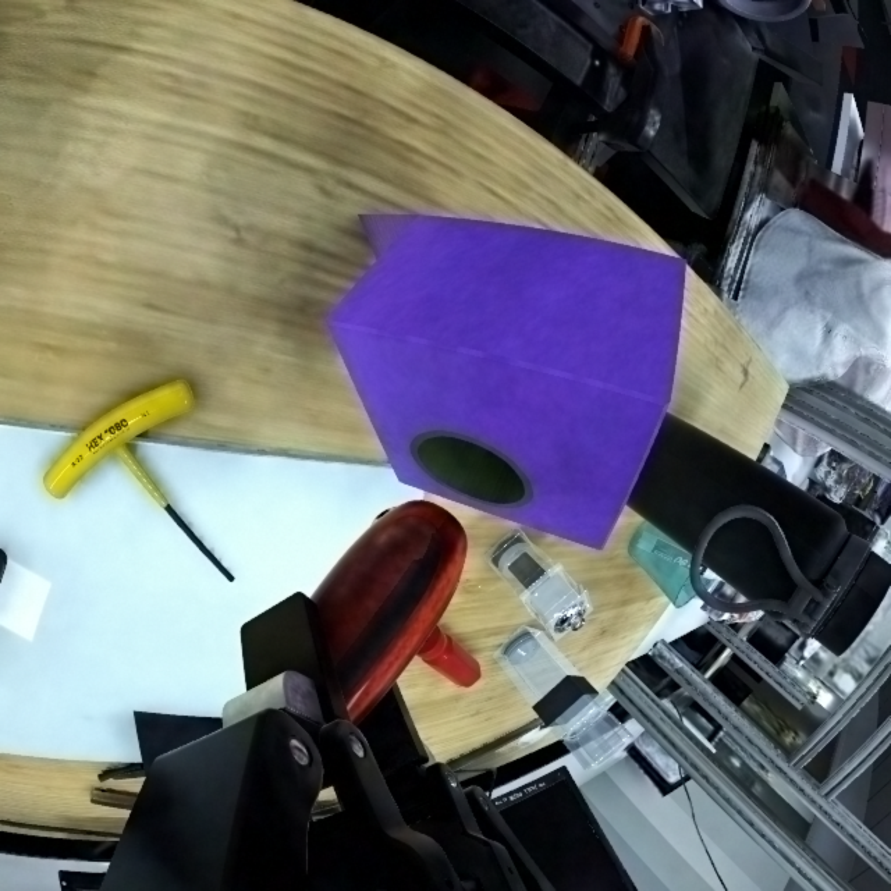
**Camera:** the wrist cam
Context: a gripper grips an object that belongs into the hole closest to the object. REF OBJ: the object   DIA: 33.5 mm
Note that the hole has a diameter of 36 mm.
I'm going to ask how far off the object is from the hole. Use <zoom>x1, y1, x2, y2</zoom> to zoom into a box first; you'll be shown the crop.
<zoom>230, 430, 600, 800</zoom>
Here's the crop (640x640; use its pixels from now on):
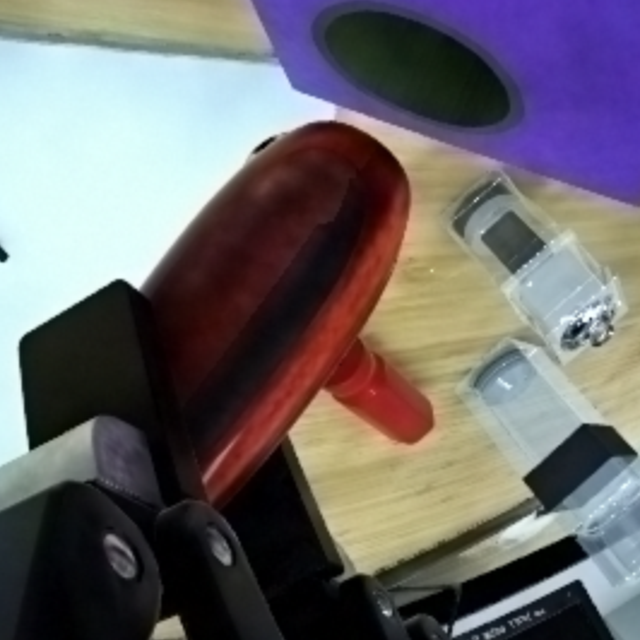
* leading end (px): [367, 147]
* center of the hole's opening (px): [415, 73]
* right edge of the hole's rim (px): [506, 116]
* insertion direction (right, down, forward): [0.41, -0.79, 0.45]
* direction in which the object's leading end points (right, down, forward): [0.53, -0.67, 0.52]
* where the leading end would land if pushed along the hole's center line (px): [400, 81]

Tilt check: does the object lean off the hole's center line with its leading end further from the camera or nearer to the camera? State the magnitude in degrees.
further, 5.7°

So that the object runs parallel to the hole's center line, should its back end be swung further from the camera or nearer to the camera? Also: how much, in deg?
further, 5.7°

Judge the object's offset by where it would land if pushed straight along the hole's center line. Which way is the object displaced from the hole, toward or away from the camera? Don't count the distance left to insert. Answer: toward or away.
away

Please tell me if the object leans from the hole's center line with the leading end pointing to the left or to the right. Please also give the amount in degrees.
right, 8.6°

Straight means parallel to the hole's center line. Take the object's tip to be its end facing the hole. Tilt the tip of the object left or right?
Left

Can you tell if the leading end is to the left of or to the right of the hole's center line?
left

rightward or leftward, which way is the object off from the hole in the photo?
leftward
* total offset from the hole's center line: 6.4 mm
